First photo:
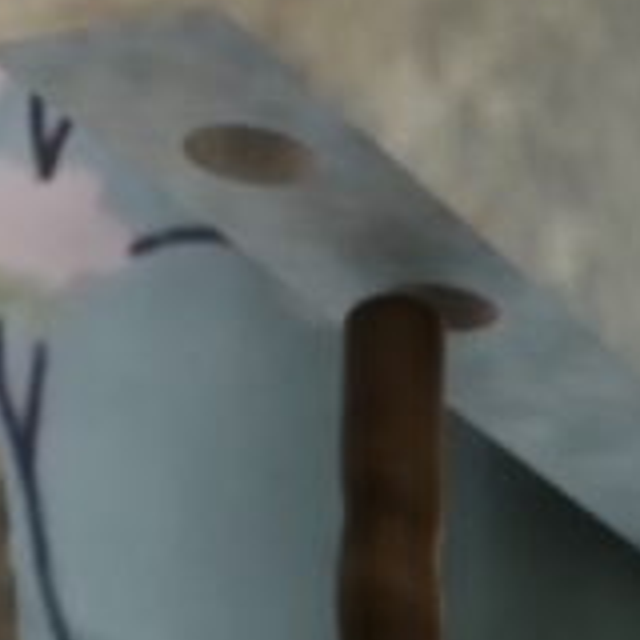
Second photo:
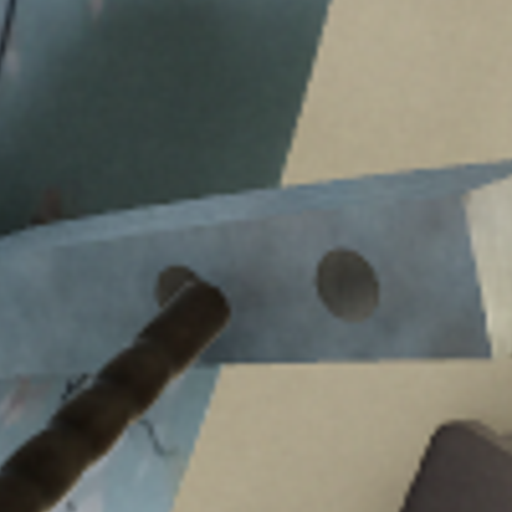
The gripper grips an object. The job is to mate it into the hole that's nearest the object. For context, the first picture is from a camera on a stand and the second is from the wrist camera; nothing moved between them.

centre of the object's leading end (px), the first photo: x=394, y=316
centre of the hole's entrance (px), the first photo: x=437, y=307
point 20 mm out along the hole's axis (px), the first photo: x=404, y=553
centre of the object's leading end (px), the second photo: x=207, y=304
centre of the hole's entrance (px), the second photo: x=182, y=298
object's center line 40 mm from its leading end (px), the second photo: x=66, y=446
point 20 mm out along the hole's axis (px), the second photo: x=95, y=333
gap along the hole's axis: 3.6 mm
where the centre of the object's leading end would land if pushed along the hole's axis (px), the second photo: x=222, y=298
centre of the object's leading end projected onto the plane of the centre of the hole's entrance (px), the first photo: x=400, y=272
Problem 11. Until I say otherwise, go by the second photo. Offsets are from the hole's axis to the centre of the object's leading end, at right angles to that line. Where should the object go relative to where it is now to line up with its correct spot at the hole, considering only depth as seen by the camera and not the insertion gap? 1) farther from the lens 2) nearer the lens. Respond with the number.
1
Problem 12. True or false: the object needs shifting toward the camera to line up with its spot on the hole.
False
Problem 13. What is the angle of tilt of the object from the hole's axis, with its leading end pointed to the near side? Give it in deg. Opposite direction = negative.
-4.6
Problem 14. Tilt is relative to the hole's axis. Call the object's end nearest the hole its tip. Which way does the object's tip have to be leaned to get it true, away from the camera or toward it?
Toward
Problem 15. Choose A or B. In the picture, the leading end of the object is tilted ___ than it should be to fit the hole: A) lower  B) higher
B
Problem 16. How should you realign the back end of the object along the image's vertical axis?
Tilt it up
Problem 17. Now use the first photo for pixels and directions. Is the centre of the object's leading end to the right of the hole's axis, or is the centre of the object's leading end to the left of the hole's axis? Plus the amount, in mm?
left, 3.2 mm
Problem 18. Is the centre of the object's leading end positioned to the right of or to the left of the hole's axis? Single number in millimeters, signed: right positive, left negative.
-3.2
